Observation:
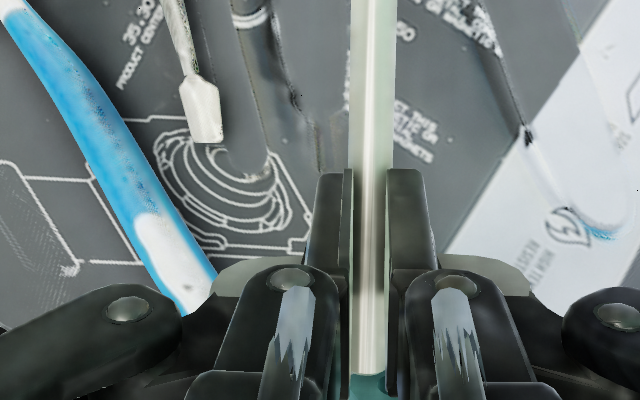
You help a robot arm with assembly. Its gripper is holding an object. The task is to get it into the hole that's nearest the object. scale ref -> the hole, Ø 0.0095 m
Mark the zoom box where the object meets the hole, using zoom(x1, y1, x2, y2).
zoom(260, 180, 480, 400)
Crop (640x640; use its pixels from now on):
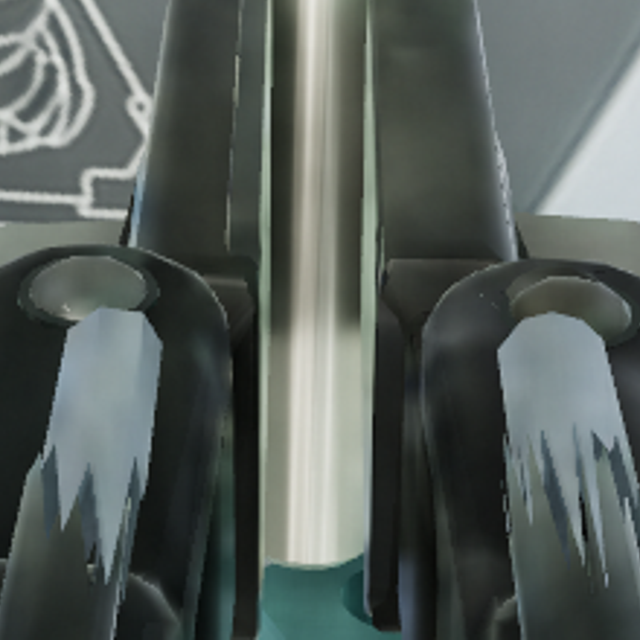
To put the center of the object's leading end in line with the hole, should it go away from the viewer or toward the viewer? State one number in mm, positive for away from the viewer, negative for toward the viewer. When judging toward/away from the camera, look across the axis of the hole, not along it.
1.9
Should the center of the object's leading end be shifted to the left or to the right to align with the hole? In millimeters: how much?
right, 6.9 mm
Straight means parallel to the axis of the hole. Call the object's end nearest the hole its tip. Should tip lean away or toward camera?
away
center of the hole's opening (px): (413, 597)
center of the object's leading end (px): (307, 550)
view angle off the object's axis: 68 degrees
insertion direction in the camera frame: [0.00, 0.97, 0.25]
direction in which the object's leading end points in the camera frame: [-0.01, 0.99, 0.15]
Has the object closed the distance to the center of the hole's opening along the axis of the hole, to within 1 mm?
no
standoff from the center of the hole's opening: 4.0 mm
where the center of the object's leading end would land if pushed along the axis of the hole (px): (305, 606)
